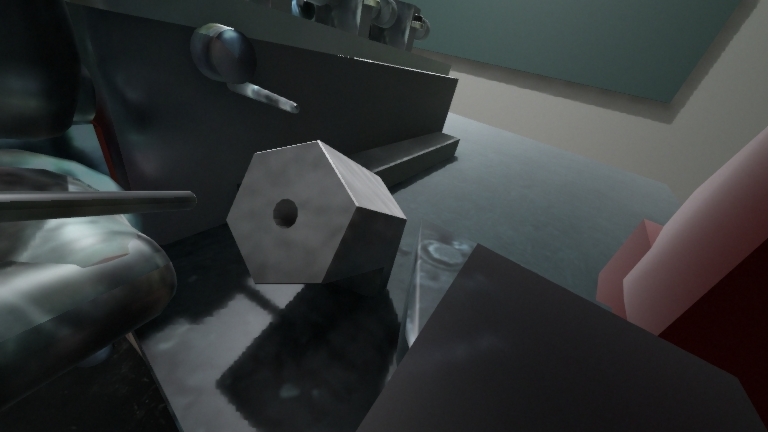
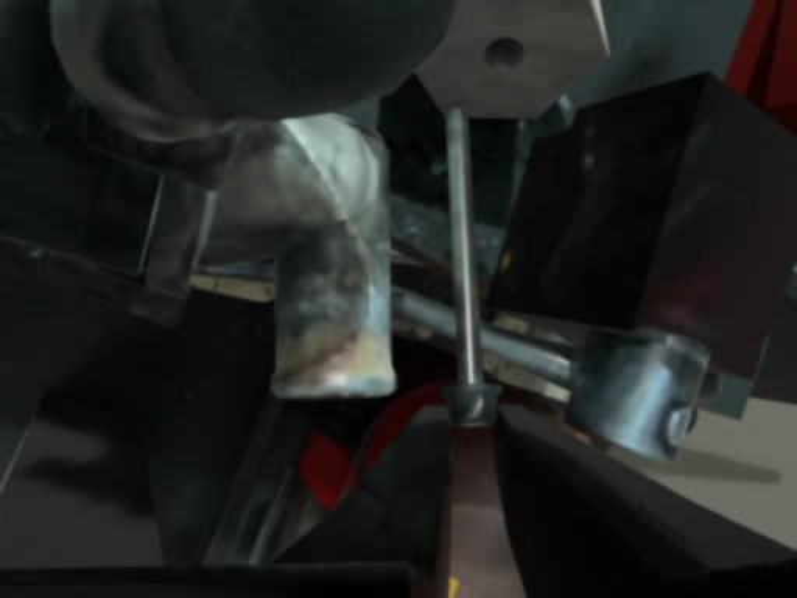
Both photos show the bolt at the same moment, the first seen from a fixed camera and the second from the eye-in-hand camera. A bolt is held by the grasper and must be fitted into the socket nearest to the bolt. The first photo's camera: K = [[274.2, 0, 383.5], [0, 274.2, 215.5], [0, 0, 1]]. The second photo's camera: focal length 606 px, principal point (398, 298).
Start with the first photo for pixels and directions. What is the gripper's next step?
Swing the bolt's rear end 9° up in the image and 4° away from the camera, pivoting on its leading end. Move the bolt 11.2 mm towards the camera. Then slide it straight in.
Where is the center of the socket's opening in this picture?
(285, 213)
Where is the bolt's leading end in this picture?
(191, 200)
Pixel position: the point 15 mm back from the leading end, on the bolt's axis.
(111, 203)
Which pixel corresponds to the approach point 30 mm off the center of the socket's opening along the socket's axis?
(173, 198)
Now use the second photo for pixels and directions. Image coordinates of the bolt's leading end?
(456, 112)
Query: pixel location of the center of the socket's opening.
(504, 54)
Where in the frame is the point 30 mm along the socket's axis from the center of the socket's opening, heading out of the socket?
(513, 165)
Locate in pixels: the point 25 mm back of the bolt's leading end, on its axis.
(462, 229)
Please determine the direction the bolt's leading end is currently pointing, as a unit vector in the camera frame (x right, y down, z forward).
[-0.02, -0.96, 0.28]
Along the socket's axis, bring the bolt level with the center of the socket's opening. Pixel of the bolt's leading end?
(454, 44)
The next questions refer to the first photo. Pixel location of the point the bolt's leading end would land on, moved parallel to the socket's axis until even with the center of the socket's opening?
(255, 208)
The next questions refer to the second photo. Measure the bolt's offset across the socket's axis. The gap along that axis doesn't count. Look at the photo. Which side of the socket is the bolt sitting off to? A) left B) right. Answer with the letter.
A
